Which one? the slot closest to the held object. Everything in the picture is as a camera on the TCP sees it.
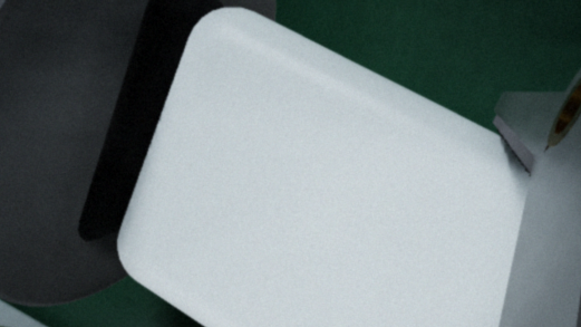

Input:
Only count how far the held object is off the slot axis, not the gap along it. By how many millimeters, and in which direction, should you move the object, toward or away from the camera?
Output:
8.1 mm away from the camera
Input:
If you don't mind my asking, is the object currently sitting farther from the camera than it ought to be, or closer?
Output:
closer
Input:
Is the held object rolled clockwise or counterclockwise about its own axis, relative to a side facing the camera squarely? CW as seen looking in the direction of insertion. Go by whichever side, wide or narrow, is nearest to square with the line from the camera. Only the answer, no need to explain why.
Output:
Counterclockwise
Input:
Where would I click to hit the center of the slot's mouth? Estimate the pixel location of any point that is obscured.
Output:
(156, 117)
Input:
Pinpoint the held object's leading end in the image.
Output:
(180, 133)
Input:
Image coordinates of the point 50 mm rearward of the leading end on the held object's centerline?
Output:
(355, 235)
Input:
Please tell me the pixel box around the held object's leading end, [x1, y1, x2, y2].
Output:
[114, 16, 239, 238]
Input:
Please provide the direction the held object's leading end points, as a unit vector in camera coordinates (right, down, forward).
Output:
[-0.85, -0.48, 0.22]
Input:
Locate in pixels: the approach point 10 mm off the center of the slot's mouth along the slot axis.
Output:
(186, 134)
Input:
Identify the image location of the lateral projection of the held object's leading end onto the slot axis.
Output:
(195, 138)
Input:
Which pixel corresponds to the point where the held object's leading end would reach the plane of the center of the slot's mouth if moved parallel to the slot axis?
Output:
(139, 110)
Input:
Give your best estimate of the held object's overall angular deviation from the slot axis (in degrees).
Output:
1°
